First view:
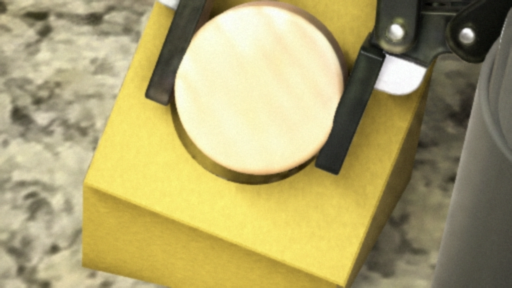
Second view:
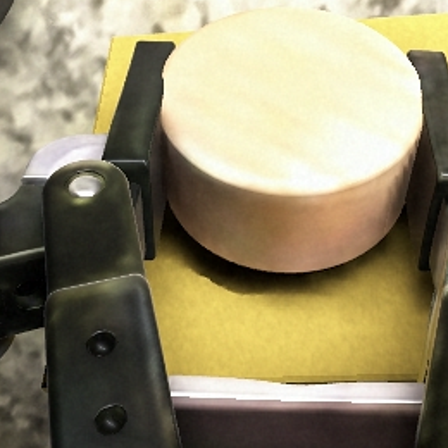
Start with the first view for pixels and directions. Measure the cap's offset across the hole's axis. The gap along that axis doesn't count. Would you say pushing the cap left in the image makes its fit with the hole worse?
No

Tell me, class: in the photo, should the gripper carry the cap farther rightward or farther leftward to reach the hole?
It should carry it farther leftward.

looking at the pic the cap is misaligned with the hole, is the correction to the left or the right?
to the left

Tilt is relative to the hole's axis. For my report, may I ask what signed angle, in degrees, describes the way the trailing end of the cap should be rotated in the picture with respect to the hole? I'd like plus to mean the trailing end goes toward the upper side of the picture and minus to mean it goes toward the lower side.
+5°

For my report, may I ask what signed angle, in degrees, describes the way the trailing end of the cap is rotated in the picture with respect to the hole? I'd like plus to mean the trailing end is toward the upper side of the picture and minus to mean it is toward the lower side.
-5°

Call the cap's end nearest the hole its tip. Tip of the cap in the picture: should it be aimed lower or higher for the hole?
lower

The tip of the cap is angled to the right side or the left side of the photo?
It is angled to the right side.

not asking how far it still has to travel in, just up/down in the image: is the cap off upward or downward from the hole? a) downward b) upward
b

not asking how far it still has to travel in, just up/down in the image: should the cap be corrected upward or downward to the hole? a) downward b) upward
a
